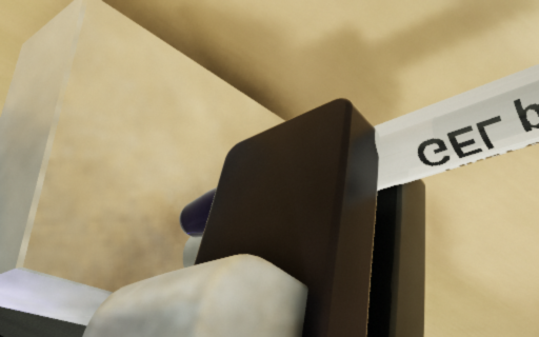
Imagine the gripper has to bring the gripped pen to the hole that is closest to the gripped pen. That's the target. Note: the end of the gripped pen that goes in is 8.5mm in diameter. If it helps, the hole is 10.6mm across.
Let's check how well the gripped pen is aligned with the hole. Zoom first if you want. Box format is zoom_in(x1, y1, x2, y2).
zoom_in(50, 60, 310, 320)
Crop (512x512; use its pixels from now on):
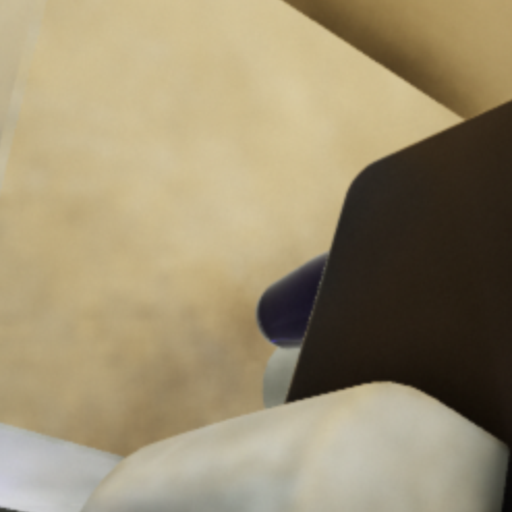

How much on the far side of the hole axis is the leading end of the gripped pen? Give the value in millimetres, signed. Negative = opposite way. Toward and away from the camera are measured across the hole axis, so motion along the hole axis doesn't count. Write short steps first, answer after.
Leading end at [273, 320], hole at [308, 397]
Gap along the axis ≈ 2.2 mm
Pushed straight in, it lands at [255, 326]
Its miss has a component of 30.0 px closer to the camera
Scale that way ≈ 8.36 px/mm
Offset = 30.0 / 8.36 = 3.6 mm
Final answer: -3.6

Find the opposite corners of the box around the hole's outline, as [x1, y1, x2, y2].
[262, 338, 351, 458]

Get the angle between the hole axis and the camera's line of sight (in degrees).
44

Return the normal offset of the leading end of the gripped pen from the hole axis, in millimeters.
8.2
